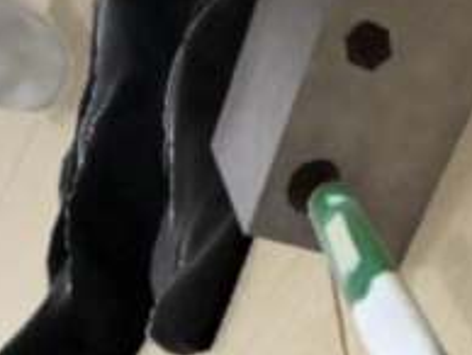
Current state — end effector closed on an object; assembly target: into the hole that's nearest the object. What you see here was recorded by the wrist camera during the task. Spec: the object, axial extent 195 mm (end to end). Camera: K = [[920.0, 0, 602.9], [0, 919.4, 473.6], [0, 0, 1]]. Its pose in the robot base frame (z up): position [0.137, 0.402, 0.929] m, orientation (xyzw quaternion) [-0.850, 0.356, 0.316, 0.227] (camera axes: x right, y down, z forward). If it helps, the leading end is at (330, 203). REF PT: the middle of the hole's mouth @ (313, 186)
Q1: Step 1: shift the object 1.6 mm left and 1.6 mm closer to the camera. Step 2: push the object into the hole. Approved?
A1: Yes. It's already straight, so go ahead.
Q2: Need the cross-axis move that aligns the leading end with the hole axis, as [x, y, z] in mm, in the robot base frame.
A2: [-0.1, 0.0, 2.3]
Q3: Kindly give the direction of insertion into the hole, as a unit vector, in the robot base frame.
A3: [0.05, 1.00, 0.00]
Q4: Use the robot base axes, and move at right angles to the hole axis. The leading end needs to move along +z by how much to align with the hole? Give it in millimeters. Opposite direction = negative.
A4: +2.3
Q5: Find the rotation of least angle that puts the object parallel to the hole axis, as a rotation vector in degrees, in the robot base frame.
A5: [1, 0, -2]
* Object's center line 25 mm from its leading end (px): (361, 262)
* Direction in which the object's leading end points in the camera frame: [-0.43, -0.66, 0.61]
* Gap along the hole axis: 5.9 mm
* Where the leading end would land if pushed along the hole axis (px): (323, 189)
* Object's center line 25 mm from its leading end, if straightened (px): (361, 266)
